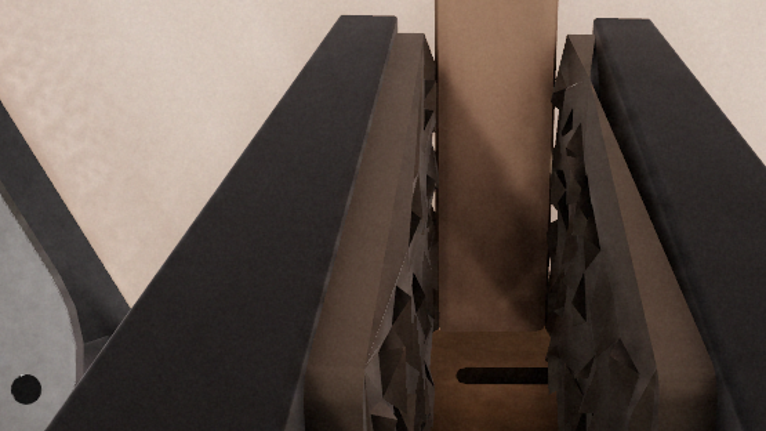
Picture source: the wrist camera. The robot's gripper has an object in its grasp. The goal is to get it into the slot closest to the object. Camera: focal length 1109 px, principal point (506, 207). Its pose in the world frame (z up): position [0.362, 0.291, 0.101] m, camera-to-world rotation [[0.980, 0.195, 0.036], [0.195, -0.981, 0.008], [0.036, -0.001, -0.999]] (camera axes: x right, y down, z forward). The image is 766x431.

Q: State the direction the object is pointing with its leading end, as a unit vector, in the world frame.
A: [0.18, -0.92, -0.35]

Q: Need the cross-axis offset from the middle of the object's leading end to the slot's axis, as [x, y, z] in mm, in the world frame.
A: [1.7, 1.1, -1.9]

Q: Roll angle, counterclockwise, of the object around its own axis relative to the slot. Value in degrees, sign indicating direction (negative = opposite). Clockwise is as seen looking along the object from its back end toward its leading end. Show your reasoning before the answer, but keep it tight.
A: Across its leading end, its midline runs from (435, 330) to (546, 329)
Matched to the slot, that would run from (435, 329) to (546, 330)
So it's rolled about 1° counterclockwise
Answer: 1

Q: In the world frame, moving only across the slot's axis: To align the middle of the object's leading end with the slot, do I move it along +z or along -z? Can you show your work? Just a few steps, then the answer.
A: Move right ≈ 1.8 mm, along [0.98, 0.17, 0.04]
Move farther from the camera ≈ 2.1 mm, along [-0.03, 0.37, -0.93]
z: 1.8 × 0.04 + 2.1 × -0.93 = -1.9 mm
Answer: -z

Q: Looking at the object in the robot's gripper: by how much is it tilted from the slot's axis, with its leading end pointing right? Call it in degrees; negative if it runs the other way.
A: 0

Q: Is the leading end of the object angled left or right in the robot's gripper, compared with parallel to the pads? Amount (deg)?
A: 0°

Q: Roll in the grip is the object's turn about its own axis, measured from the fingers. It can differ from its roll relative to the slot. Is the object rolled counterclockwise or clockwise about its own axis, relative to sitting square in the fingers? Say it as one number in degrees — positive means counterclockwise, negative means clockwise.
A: 2

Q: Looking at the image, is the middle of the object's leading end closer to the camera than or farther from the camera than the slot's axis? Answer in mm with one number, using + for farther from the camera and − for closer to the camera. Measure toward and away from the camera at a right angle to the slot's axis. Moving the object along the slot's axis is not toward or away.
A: -2.1

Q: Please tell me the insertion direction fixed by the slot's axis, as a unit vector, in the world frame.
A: [0.17, -0.91, -0.37]
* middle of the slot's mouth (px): (513, 375)
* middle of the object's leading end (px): (491, 330)
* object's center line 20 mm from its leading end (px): (495, 72)
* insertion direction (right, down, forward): [-0.02, 0.93, 0.37]
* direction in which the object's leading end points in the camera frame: [-0.02, 0.94, 0.35]
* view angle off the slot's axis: 60°
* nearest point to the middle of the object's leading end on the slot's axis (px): (515, 318)
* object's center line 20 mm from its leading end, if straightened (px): (496, 74)
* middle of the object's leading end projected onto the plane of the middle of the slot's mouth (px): (490, 388)
